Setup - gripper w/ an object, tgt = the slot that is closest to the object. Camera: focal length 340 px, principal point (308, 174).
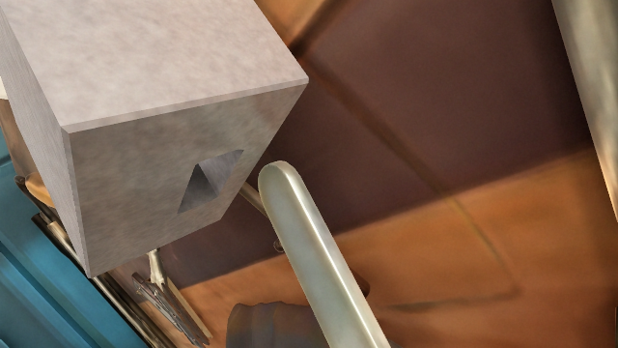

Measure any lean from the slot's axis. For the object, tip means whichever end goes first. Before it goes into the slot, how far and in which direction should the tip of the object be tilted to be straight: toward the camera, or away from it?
2° away from the camera
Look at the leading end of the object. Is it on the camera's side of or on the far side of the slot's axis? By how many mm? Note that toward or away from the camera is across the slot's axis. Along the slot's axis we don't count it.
7.2 mm to the far side
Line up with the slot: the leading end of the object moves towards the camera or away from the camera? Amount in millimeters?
7.2 mm towards
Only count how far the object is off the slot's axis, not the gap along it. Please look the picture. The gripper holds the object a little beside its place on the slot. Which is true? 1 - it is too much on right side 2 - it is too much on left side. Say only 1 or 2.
1
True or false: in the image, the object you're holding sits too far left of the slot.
False
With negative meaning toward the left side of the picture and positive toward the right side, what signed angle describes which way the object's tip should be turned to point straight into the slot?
-5°
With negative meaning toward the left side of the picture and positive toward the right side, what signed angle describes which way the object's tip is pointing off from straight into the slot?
+5°
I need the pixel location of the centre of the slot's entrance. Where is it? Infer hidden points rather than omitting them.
(208, 183)
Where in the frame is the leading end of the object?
(267, 165)
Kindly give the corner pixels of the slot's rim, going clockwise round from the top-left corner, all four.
(196, 162), (245, 146), (216, 198), (176, 215)
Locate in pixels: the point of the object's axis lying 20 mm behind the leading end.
(311, 251)
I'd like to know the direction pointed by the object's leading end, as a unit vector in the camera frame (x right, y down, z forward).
[-0.46, -0.87, 0.18]
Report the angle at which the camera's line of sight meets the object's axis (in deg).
75
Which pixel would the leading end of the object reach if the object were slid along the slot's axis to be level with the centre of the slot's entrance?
(266, 162)
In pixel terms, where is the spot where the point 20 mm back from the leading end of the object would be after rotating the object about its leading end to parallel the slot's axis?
(319, 246)
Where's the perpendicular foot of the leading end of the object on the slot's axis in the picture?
(209, 186)
